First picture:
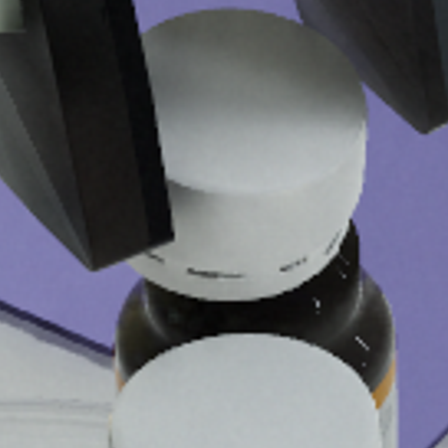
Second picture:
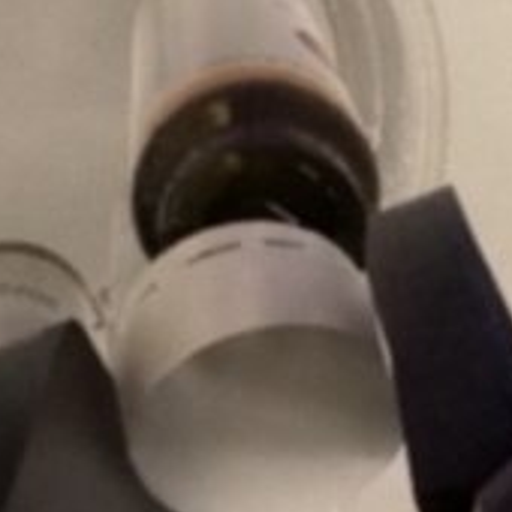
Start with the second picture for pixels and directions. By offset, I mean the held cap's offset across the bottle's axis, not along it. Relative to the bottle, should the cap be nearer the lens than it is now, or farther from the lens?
Nearer

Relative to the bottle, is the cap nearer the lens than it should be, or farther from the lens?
Farther

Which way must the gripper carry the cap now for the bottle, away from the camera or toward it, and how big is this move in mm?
Toward the camera, 2.8 mm.

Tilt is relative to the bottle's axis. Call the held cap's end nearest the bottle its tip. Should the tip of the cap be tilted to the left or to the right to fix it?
The tip should be tilted to the right.

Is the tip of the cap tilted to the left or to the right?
The tip is tilted to the left.

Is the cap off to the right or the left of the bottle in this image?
The left

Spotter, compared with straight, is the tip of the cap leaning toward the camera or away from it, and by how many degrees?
Toward the camera, 8.8°

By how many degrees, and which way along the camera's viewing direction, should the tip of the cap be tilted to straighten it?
8.8° away from the camera
